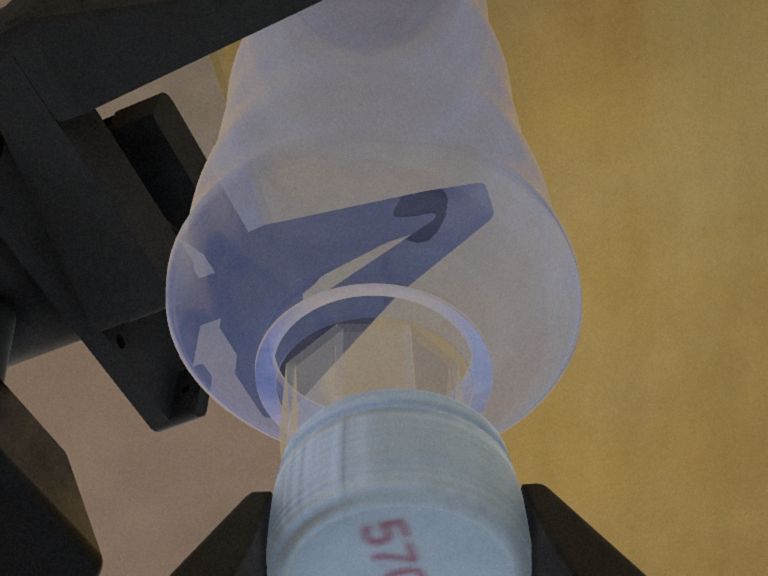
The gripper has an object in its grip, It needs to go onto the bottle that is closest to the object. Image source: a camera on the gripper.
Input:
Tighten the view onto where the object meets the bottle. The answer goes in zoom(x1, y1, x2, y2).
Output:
zoom(260, 216, 620, 576)
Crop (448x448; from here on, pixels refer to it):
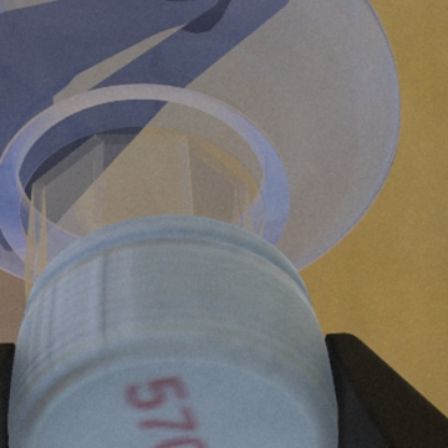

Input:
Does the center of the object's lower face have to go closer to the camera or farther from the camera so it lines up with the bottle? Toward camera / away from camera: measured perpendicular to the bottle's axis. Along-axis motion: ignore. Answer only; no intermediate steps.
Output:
Closer

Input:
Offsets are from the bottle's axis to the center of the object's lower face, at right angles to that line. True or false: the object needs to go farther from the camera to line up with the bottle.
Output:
False

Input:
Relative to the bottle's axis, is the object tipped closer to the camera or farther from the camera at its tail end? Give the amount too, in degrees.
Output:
4° closer

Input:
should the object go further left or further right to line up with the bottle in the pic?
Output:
further left

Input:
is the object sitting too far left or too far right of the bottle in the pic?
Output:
too far right
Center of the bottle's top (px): (141, 306)
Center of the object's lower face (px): (168, 323)
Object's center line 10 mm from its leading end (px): (171, 392)
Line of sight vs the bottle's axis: 48°
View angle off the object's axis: 45°
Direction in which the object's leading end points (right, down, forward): [-0.02, -0.54, 0.84]
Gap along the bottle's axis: 1.9 mm
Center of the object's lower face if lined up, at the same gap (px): (141, 319)
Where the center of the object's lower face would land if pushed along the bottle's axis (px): (167, 310)
